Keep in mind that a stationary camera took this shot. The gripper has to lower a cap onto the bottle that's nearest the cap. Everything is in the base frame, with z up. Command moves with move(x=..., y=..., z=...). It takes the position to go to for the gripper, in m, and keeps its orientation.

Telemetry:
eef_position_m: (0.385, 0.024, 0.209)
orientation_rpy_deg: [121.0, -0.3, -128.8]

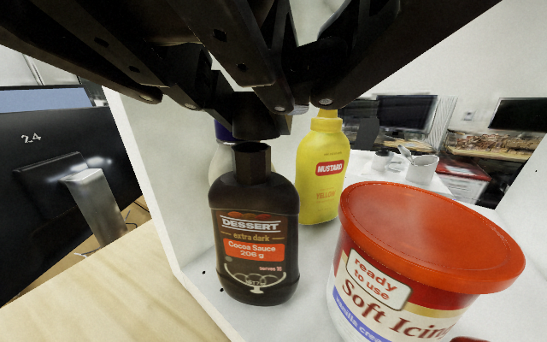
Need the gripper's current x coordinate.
0.385
